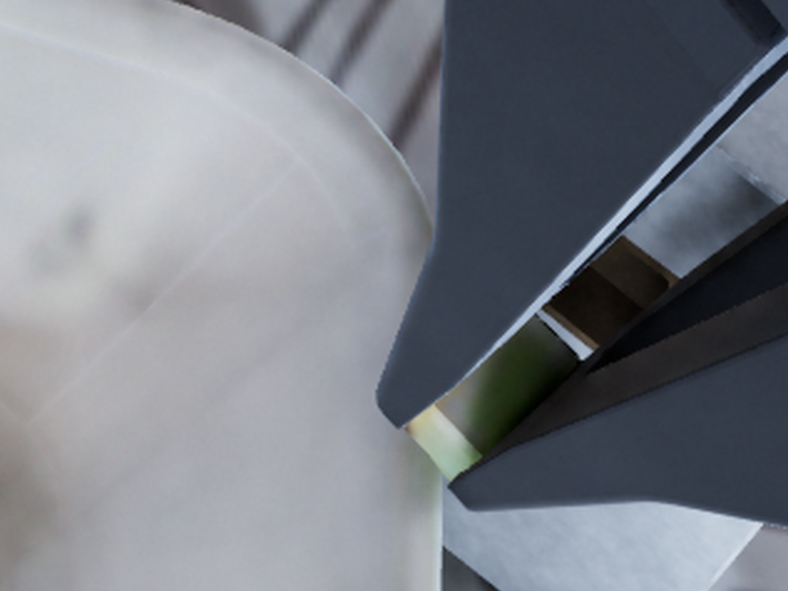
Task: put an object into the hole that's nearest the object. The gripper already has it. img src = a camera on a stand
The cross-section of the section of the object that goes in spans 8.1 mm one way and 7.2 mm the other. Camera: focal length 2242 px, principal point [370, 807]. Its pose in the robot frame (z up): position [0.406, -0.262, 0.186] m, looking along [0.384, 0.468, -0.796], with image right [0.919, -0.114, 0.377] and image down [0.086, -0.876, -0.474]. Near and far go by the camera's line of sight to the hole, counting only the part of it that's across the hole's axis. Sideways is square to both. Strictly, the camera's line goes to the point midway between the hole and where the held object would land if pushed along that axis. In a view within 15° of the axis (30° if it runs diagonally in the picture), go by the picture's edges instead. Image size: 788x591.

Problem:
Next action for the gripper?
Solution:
Swing the object's rear end 22° nearer to the camera, pivoting on its leading end. Turn it 7° anticlockwise, as seen from its rear end. Move the object 2.8 mm further from the camera. Then guide it straight in.
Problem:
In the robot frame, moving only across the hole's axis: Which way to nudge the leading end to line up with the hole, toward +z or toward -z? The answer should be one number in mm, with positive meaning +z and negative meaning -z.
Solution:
-2.8
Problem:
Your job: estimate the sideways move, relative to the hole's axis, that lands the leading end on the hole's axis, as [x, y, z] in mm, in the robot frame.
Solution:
[-0.2, 0.2, -2.8]
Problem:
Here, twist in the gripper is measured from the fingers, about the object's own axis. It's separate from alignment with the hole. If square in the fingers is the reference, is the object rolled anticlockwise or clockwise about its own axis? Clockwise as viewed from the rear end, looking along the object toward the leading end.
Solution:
anticlockwise
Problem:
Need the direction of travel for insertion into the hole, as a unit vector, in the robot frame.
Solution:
[0.65, 0.76, 0.00]
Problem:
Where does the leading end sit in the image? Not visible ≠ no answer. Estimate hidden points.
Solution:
[544, 349]
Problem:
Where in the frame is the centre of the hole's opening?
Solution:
[602, 290]
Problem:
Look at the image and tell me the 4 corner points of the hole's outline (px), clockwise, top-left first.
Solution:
[586, 216], [671, 283], [618, 361], [536, 297]
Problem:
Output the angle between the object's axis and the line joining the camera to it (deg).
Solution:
63
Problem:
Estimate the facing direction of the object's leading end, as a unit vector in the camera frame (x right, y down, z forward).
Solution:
[0.68, -0.69, 0.27]
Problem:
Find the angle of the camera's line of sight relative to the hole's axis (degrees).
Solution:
39
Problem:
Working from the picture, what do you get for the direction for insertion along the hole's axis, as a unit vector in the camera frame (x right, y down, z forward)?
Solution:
[0.52, -0.61, 0.61]
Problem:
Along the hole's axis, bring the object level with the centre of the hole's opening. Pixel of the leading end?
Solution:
[620, 271]
